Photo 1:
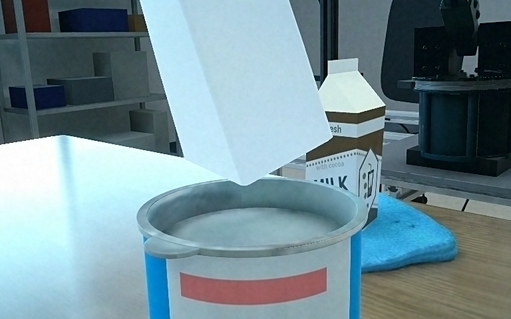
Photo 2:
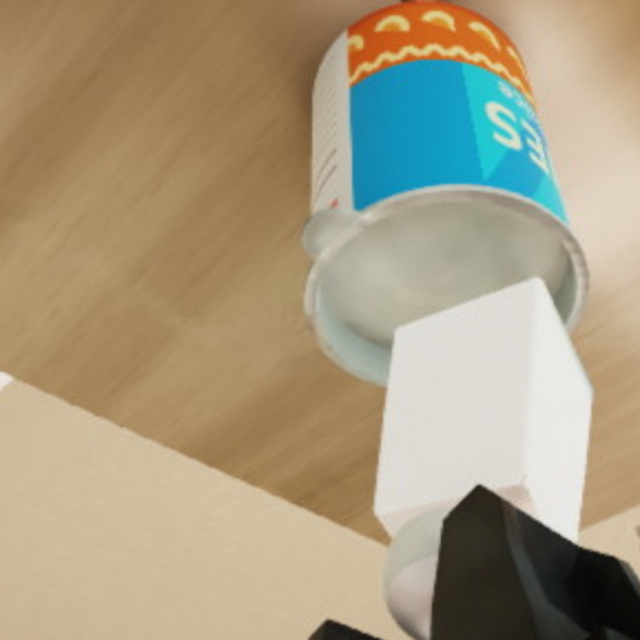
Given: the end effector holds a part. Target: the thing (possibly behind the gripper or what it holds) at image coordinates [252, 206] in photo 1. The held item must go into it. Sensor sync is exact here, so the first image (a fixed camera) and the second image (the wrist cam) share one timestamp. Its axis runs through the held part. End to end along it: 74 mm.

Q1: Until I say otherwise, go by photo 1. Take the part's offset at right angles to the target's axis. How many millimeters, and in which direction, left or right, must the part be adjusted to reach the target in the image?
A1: 1.4 mm, left
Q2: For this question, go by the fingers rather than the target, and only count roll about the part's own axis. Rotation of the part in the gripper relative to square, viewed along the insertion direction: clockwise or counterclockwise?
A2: Clockwise
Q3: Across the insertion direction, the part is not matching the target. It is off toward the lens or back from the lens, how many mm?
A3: Back from the lens, 8.8 mm.
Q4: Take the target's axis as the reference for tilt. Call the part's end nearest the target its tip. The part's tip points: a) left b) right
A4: b
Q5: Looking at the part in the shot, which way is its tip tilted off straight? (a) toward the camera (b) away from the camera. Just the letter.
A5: b
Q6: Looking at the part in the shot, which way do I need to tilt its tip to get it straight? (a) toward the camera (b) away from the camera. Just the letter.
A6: a
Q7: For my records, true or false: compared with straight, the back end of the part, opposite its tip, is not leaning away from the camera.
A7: True
